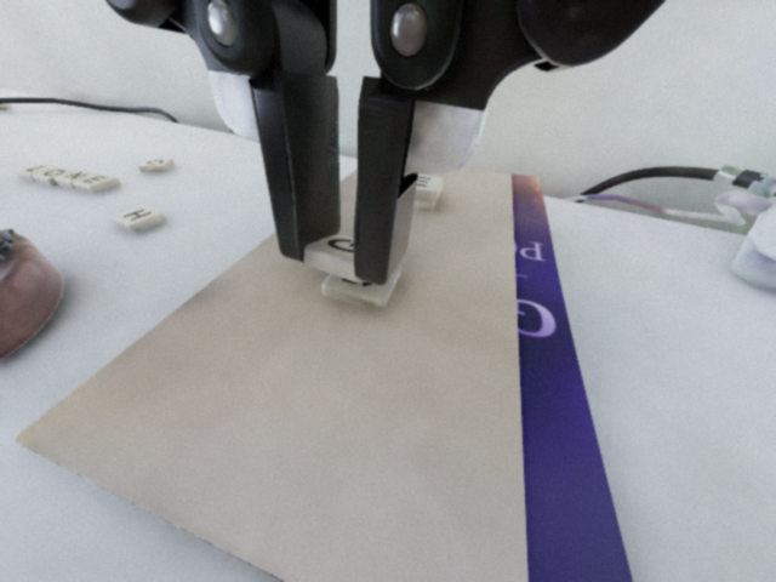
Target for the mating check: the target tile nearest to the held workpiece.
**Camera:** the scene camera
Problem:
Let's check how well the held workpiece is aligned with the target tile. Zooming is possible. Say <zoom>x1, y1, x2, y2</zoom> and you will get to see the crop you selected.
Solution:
<zoom>190, 160, 410, 380</zoom>
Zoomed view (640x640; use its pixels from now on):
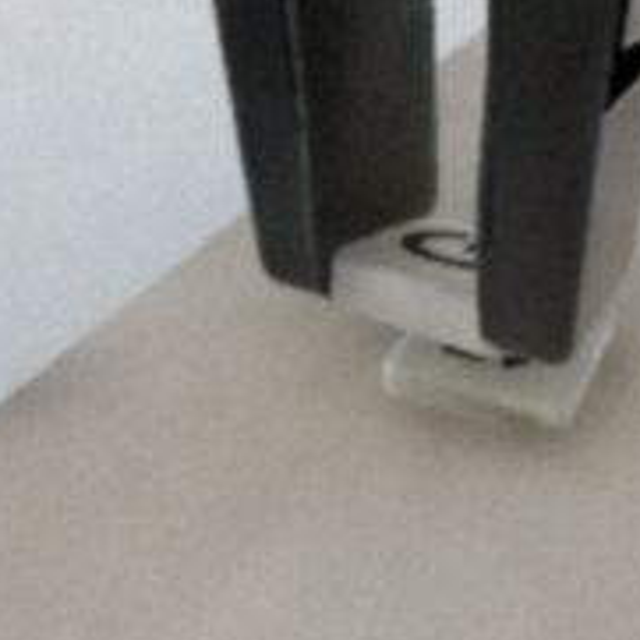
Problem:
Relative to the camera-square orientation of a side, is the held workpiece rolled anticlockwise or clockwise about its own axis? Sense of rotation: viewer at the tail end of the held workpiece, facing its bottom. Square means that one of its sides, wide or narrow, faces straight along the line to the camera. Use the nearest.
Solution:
clockwise
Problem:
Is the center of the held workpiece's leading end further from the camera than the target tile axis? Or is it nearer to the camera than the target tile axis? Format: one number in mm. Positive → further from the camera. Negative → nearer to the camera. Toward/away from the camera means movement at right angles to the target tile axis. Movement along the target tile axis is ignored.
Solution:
-2.7
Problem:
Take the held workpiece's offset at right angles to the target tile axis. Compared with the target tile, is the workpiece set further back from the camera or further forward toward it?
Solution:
Further forward
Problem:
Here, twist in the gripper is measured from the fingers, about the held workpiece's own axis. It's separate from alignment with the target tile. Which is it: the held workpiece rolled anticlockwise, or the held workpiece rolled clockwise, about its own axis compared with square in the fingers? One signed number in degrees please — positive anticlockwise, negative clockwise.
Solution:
-8
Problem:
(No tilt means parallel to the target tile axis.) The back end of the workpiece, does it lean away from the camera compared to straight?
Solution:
Yes
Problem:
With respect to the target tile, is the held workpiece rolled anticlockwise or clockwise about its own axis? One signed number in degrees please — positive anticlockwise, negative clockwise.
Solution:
-8
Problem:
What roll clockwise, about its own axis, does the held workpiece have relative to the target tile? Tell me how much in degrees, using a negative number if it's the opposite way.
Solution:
8
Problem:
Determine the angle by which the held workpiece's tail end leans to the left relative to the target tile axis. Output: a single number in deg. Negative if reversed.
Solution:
-9
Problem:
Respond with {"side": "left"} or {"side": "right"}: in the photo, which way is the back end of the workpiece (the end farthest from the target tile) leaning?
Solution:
{"side": "right"}
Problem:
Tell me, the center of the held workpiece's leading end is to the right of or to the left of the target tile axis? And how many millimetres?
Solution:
4.6 mm left
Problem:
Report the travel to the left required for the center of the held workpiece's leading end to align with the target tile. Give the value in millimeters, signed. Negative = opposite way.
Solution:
-4.6
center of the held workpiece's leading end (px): [455, 302]
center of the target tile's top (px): [504, 330]
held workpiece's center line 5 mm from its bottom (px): [461, 251]
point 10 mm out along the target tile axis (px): [501, 248]
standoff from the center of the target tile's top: 5.9 mm
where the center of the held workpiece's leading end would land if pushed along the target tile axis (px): [459, 348]
